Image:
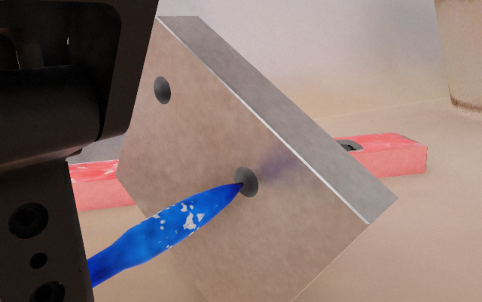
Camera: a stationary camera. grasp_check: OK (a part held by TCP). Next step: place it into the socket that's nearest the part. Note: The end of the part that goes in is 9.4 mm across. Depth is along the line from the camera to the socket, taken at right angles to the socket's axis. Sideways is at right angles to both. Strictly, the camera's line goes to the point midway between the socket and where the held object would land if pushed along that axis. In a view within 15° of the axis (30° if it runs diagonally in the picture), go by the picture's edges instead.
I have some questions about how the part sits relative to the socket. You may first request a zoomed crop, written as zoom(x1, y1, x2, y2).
zoom(160, 140, 280, 260)
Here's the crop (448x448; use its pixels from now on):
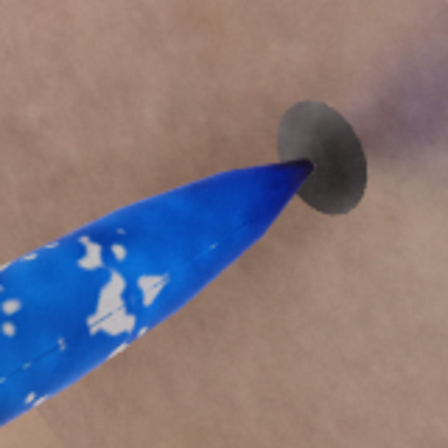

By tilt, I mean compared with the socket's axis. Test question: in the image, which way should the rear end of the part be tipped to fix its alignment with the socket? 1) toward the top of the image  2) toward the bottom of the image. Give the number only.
1
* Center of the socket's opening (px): x=320, y=158
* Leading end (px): x=308, y=165
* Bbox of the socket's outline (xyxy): [277, 100, 366, 214]
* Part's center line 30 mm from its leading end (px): x=73, y=303
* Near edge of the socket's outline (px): x=359, y=139
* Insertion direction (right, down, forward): [0.67, -0.26, 0.70]
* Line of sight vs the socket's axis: 47°
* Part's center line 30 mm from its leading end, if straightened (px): x=68, y=280
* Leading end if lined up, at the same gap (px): x=307, y=164
